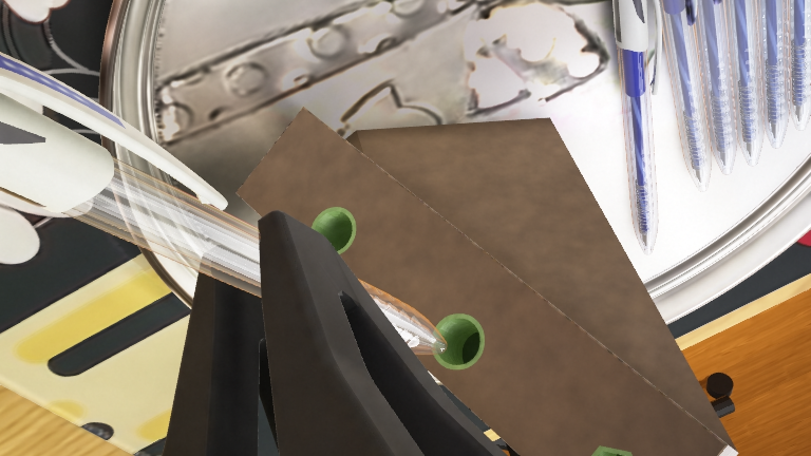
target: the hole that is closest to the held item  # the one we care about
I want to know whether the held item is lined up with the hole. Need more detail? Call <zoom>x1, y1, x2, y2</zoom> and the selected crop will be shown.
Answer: <zoom>390, 280, 530, 420</zoom>
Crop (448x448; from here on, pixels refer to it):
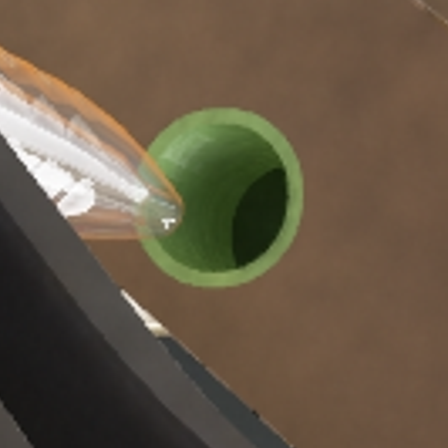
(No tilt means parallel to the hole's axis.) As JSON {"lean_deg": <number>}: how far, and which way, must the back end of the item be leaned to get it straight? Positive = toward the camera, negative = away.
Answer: {"lean_deg": 4}
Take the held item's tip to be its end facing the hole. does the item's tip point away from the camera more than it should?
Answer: no
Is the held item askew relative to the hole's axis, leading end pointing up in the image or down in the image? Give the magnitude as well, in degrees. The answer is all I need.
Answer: 1 deg down
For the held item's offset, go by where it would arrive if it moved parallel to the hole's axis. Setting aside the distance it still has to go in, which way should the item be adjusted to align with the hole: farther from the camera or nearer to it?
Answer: Nearer
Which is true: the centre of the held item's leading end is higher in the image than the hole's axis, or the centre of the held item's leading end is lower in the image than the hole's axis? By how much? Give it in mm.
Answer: 2.4 mm lower
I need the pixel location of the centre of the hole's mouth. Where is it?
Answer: (217, 197)
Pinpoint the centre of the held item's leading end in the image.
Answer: (159, 211)
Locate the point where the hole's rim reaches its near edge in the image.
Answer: (283, 225)
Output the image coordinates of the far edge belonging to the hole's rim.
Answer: (152, 169)
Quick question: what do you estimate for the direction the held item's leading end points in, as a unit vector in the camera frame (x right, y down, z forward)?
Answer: [0.44, 0.30, 0.84]
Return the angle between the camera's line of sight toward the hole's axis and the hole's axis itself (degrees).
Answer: 22
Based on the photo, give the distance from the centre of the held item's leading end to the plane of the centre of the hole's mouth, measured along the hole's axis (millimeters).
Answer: 6.8
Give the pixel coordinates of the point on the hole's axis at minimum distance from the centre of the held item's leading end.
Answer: (181, 181)
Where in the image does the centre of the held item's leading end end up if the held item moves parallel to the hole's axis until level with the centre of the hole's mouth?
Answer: (195, 226)
